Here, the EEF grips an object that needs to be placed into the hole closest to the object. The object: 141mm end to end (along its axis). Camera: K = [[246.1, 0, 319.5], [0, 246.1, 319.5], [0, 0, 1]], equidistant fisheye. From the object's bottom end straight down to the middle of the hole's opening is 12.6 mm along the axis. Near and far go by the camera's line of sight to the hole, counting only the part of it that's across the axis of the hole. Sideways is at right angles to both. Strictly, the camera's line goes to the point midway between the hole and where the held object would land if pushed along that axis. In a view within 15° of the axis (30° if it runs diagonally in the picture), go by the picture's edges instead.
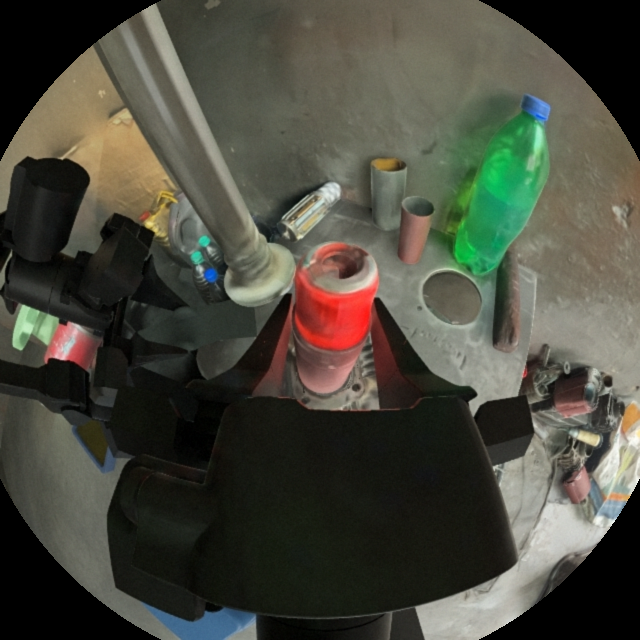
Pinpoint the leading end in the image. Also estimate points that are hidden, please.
[323, 369]
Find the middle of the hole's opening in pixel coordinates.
[325, 371]
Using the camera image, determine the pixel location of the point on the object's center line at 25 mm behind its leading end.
[325, 359]
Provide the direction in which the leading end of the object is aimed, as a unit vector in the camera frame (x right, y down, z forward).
[-0.04, 0.50, 0.87]
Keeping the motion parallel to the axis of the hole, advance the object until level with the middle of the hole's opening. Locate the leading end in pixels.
[325, 372]
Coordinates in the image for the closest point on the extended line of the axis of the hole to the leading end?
[323, 368]
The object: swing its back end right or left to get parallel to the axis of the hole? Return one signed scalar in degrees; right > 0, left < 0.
-12
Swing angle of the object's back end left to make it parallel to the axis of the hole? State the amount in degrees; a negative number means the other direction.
12
